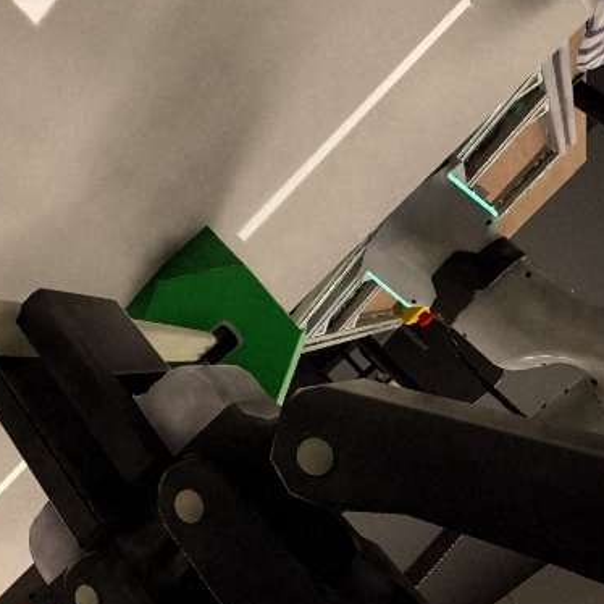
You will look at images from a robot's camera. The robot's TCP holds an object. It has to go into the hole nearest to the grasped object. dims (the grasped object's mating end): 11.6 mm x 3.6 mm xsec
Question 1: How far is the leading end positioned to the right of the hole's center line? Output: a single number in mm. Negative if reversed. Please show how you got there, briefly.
Leading end at (205, 347), hole at (213, 348)
Gap along the axis ≈ 4.1 mm
Pushed straight in, it lands at (208, 347)
Its miss has a component of 4.6 px to the left
Scale that way ≈ 3.11 px/mm
Offset = 4.6 / 3.11 = 1.5 mm
=> -1.5

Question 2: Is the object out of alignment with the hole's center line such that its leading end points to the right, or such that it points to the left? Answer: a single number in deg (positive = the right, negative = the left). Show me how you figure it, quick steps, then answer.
Leading end at (205, 347)
50 mm back along its center line: (91, 338)
If it were straight, that would be at (145, 344)
The difference has a component of 57.1 px to the left
At about 4.51 px/mm, that's 57.1 / 4.51 = 12.7 mm
Its tail end leans asin(12.7 / 50) = 15° that way, so its leading end points to the right
=> 15

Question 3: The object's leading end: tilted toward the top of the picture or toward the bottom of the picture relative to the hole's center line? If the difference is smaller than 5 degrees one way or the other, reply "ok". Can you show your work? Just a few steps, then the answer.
Leading end at (205, 347)
50 mm back along its center line: (91, 338)
If it were straight, that would be at (145, 344)
The difference has a component of 6.1 px toward the top of the picture
At about 4.81 px/mm, that's 6.1 / 4.81 = 1.3 mm
Its tail end leans asin(1.3 / 50) = 1° that way, so its leading end points toward the bottom of the picture
=> ok

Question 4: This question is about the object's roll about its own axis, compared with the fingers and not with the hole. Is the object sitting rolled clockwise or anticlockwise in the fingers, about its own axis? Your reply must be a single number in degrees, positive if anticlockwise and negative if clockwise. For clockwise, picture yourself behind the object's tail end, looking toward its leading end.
-3

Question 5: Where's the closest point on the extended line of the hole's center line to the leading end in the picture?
(210, 348)
